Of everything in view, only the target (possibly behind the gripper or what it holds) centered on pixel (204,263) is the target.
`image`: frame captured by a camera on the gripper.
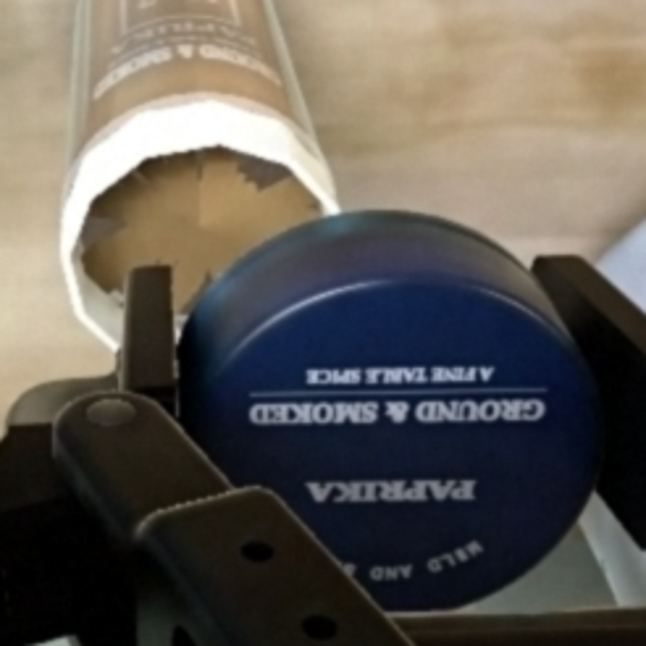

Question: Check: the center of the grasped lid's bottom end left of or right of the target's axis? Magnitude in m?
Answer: right, 0.019 m

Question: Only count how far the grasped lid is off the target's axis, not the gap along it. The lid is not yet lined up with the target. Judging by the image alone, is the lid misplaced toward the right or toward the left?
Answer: Toward the right

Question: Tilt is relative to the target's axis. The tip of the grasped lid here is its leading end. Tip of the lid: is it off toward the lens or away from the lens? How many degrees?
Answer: Away from the lens, 5°

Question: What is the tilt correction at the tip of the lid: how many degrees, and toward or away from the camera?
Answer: 5° toward the camera

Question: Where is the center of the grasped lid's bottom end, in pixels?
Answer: (365, 386)

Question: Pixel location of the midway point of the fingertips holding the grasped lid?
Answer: (347, 313)

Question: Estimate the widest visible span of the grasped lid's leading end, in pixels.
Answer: 398 px

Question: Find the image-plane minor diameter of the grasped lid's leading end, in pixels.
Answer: 330 px

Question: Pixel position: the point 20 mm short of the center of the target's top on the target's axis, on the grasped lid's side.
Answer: (216, 340)

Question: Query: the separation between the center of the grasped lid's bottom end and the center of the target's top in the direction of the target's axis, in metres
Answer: 0.035 m

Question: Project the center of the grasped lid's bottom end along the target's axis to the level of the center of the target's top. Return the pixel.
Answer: (320, 243)

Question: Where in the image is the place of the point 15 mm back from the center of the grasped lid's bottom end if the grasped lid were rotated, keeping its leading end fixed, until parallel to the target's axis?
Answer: (391, 466)
